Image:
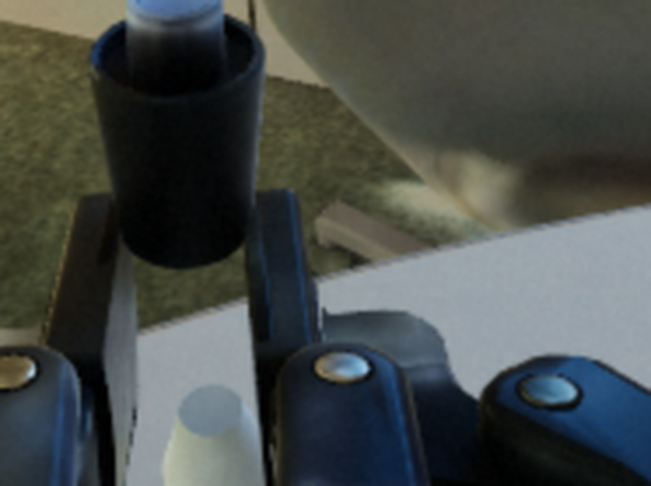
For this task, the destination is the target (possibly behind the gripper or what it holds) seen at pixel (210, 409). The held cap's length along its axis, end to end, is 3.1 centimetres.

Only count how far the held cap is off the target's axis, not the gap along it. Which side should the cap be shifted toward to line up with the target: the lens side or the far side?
the lens side
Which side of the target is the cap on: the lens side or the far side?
the far side
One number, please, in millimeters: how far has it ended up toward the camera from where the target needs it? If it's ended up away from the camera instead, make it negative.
-2 mm
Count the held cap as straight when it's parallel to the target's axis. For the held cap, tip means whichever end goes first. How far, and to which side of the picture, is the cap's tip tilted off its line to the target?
4° to the left
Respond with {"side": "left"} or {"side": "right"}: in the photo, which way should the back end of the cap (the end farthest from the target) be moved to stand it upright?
{"side": "left"}
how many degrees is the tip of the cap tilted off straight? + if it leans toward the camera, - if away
+2°
